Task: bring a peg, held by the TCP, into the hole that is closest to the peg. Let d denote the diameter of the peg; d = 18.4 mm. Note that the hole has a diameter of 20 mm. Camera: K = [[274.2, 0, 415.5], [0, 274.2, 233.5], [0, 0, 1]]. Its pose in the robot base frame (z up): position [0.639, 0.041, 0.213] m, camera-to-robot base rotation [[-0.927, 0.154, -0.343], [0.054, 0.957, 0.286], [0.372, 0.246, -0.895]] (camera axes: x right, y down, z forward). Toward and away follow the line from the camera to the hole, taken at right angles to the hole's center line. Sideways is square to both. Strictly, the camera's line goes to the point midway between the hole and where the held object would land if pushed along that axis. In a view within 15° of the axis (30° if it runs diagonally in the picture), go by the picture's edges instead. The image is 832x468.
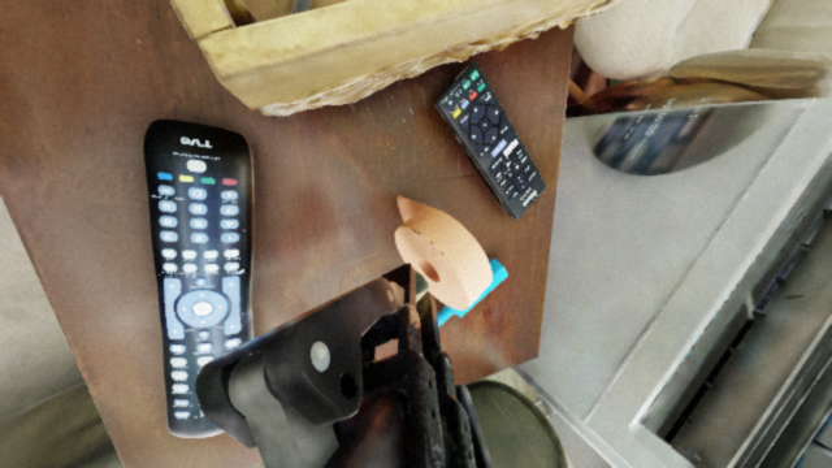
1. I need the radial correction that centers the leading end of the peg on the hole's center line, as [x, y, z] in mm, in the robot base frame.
[-0.4, 1.8, -1.8]

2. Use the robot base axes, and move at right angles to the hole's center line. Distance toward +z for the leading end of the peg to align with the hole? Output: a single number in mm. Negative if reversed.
-1.8

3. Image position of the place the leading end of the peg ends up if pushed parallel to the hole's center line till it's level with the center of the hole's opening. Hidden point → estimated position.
(428, 268)

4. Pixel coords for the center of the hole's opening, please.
(428, 269)

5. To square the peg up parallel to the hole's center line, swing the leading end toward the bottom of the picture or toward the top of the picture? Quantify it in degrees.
6° down

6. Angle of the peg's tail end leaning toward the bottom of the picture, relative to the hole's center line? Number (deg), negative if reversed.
+6

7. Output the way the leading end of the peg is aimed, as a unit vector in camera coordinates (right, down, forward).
[0.64, -0.62, 0.45]

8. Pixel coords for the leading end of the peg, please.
(417, 278)

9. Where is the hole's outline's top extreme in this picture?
(418, 257)

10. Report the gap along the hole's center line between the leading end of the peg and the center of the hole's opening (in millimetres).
9.7

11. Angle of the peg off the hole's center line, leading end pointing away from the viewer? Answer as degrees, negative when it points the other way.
+4

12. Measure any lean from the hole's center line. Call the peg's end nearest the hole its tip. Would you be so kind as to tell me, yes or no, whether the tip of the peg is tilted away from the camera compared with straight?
Yes

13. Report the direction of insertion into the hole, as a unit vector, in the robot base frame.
[-0.89, -0.40, -0.21]

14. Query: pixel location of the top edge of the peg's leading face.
(406, 267)

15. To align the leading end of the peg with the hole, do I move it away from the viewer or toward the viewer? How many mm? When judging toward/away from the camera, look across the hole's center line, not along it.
Unclear from this view: probably between 5.0 mm toward and 6.0 mm away. A closer look or another angle would help.

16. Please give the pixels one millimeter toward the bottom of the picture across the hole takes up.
1.6

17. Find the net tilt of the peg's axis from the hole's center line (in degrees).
8
